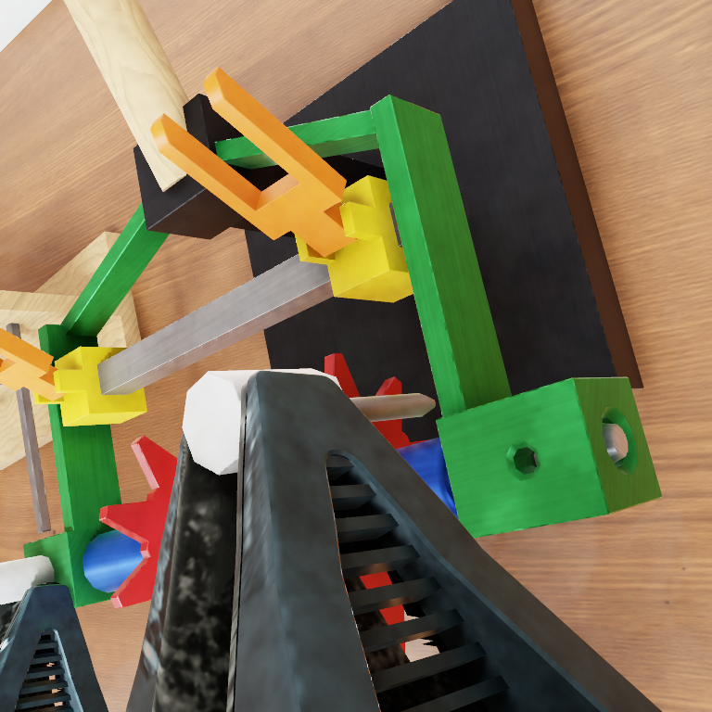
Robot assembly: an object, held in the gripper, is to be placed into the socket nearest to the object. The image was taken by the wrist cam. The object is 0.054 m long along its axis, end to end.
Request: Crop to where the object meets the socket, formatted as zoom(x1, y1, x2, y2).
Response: zoom(330, 220, 620, 510)
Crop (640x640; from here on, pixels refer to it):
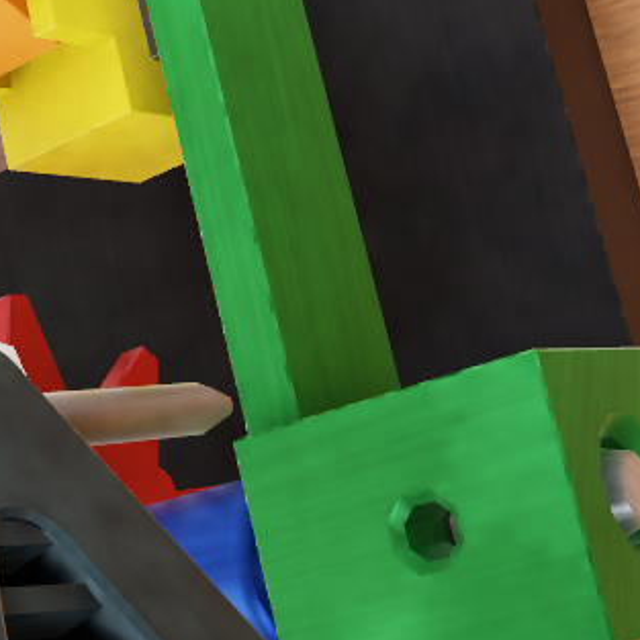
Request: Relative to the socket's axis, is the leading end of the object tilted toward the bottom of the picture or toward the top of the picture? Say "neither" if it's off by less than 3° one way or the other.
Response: neither
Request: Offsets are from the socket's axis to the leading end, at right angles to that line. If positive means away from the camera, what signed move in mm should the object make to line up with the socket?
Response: -4.0 mm
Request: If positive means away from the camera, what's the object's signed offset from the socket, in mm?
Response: +4.0 mm
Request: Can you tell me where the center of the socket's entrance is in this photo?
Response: [424, 532]
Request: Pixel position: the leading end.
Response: [226, 405]
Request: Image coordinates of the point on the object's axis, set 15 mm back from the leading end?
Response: [118, 415]
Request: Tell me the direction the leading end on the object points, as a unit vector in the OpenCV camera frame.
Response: [0.67, -0.01, 0.75]
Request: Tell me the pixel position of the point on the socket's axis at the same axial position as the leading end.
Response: [282, 556]
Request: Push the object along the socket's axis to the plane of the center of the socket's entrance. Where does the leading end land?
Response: [371, 398]
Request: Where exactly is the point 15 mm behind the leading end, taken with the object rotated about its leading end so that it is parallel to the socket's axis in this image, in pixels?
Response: [118, 411]
